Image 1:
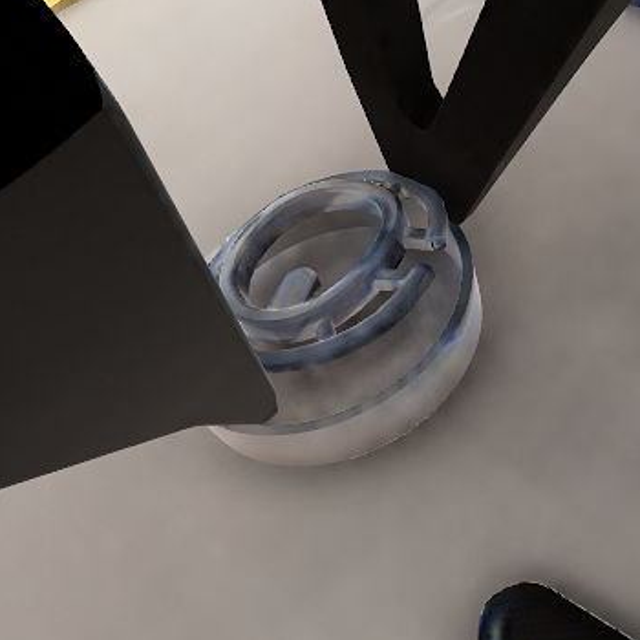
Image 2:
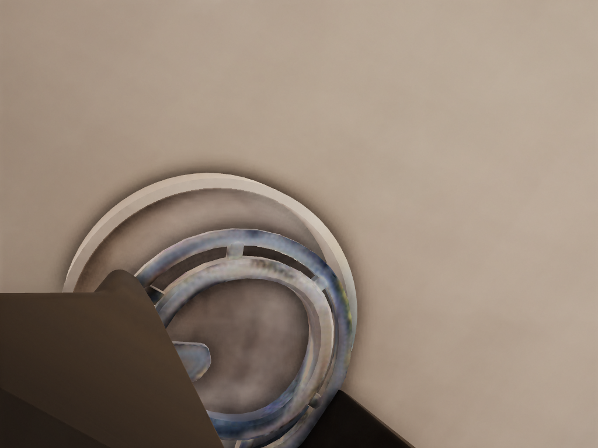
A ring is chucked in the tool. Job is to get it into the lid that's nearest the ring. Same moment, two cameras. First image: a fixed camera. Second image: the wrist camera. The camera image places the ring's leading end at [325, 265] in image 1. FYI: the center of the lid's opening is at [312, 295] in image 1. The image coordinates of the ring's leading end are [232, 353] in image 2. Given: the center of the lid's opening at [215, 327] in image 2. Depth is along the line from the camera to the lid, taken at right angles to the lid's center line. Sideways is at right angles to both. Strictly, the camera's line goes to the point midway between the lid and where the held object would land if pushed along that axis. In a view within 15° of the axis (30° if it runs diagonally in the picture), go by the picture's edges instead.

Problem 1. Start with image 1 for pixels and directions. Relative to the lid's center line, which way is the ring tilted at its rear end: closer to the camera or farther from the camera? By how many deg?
5.9° farther
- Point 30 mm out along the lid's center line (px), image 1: [211, 112]
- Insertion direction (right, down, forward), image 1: [0.25, 0.55, 0.80]
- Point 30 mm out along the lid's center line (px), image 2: [256, 414]
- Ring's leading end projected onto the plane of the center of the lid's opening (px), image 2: [227, 345]
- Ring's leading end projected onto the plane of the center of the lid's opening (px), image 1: [334, 284]
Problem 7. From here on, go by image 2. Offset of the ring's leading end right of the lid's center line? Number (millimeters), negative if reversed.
1
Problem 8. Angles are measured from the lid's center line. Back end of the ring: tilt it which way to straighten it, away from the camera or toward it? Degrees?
Away from the camera, 3.7°
